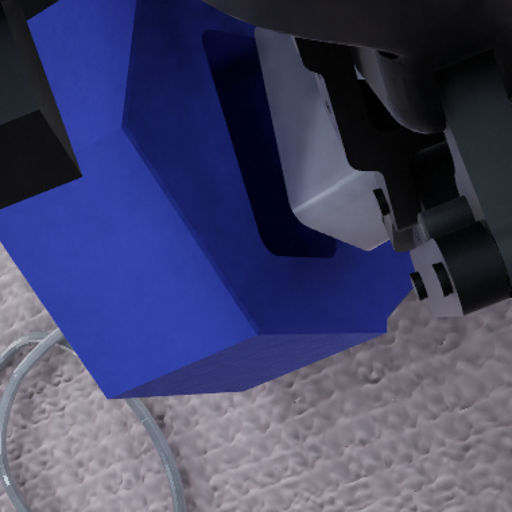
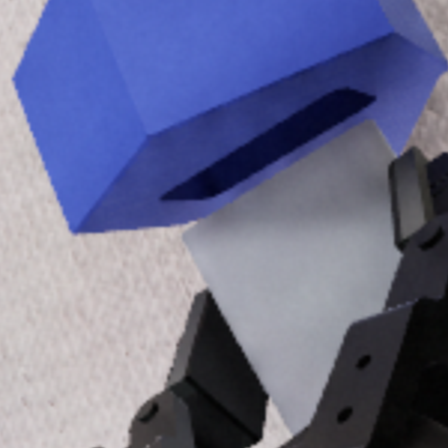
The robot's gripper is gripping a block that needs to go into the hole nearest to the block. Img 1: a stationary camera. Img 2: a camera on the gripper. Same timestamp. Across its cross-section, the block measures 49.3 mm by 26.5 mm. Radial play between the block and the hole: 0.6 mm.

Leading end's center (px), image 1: (314, 136)
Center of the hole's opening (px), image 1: (270, 144)
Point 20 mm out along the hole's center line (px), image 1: (347, 104)
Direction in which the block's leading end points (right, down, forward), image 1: [-0.68, 0.42, 0.60]
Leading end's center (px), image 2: (284, 186)
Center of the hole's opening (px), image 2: (268, 149)
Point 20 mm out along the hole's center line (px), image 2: (307, 228)
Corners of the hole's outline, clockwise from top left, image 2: (151, 201), (340, 85), (381, 98), (212, 199)
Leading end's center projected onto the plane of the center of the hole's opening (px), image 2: (268, 153)
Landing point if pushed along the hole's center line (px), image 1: (281, 153)
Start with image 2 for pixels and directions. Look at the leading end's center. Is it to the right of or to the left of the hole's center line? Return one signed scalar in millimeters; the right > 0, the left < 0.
-0.5
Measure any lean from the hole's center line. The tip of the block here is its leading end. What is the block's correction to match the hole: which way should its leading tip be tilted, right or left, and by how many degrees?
Right, 4 degrees
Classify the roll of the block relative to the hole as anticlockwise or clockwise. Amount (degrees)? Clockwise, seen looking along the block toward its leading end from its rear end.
16° clockwise
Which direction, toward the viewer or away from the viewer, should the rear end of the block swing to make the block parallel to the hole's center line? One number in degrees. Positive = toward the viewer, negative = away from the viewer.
-3
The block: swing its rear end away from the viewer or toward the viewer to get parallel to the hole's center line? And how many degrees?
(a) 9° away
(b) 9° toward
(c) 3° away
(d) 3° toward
c
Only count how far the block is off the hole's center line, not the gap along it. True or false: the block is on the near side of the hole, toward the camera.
False
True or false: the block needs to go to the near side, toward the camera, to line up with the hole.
True
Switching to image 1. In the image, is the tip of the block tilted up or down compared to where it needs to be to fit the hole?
down
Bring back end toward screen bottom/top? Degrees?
Toward screen bottom, 5°
